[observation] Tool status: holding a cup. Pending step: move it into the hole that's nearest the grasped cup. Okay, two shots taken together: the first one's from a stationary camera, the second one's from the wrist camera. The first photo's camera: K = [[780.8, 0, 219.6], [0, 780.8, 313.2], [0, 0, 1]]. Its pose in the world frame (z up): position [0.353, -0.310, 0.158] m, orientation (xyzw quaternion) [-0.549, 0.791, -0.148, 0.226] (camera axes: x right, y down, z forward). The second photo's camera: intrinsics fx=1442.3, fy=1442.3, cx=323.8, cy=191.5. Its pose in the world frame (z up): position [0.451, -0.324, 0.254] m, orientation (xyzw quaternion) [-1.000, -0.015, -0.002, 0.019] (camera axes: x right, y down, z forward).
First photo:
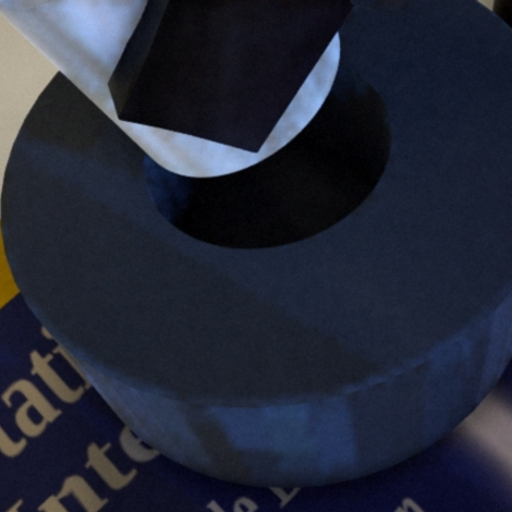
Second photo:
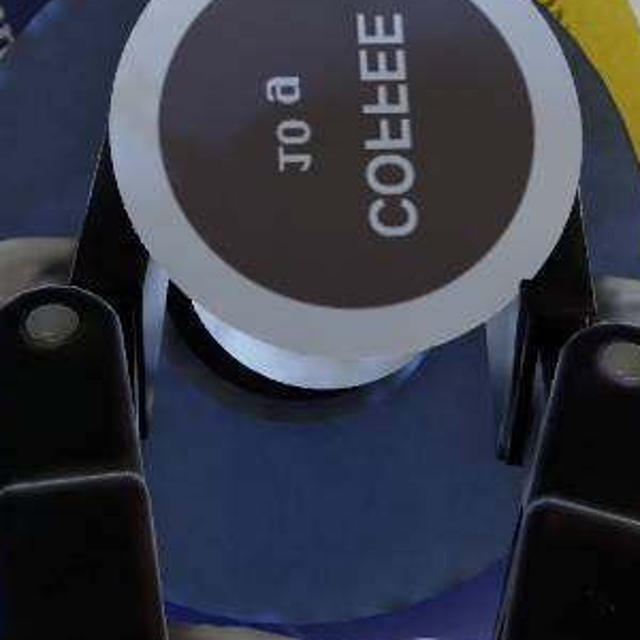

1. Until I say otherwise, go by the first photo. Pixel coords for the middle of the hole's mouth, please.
[264, 144]
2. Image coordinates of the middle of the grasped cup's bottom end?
[236, 84]
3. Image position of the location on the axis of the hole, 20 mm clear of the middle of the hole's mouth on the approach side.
[245, 59]
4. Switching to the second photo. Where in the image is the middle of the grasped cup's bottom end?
[323, 249]
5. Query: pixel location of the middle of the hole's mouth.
[295, 261]
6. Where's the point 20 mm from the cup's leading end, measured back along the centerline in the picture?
[332, 203]
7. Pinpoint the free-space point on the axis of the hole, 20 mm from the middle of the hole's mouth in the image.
[292, 262]
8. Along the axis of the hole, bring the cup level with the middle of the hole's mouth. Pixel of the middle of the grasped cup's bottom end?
[322, 249]
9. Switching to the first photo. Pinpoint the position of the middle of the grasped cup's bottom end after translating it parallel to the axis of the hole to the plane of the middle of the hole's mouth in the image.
[247, 133]
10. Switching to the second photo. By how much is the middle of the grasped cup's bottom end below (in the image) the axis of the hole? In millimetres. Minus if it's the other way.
-2
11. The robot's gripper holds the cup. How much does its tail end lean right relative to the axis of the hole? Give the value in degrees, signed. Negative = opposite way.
2.8
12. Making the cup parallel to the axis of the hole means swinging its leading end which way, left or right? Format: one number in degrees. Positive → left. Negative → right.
-2.8
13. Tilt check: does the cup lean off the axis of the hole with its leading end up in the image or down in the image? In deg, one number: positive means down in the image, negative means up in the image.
15.7
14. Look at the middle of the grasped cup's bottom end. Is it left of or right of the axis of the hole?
right
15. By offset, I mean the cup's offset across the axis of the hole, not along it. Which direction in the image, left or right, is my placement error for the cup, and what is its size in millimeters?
Right, 4 mm
